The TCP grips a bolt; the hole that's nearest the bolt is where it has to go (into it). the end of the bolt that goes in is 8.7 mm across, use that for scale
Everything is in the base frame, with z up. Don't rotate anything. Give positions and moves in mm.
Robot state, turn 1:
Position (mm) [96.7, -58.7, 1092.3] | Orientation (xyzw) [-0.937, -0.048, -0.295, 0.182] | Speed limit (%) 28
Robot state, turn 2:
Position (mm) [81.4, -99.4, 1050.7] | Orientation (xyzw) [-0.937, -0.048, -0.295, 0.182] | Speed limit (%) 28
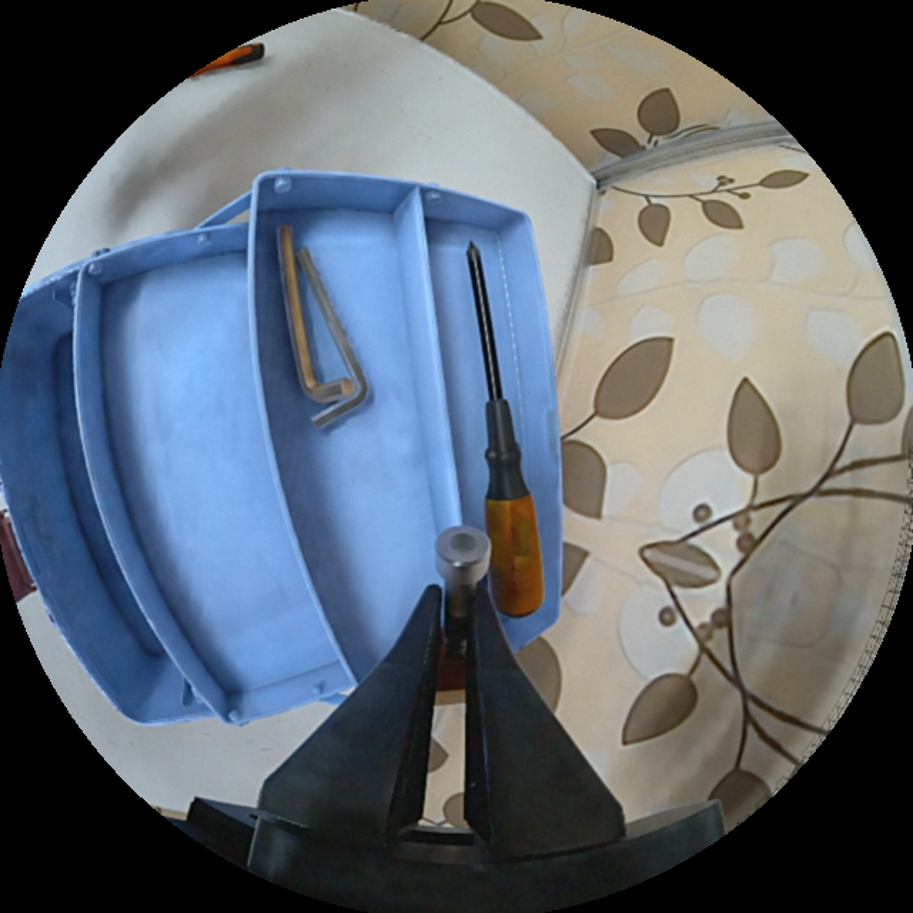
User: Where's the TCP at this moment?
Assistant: [81.4, -99.4, 1050.7]

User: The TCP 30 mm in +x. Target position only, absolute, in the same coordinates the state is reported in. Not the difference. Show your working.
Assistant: Now at [81.4, -99.4, 1050.7]
Move by [30.0, 0.0, 0.0]
x: 81.4 + 30.0 = 111.4
y: -99.4 + 0.0 = -99.4
z: 1050.7 + 0.0 = 1050.7
So: [111.4, -99.4, 1050.7]

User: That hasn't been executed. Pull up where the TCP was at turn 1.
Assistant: [96.7, -58.7, 1092.3]

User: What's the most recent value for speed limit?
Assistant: 28%
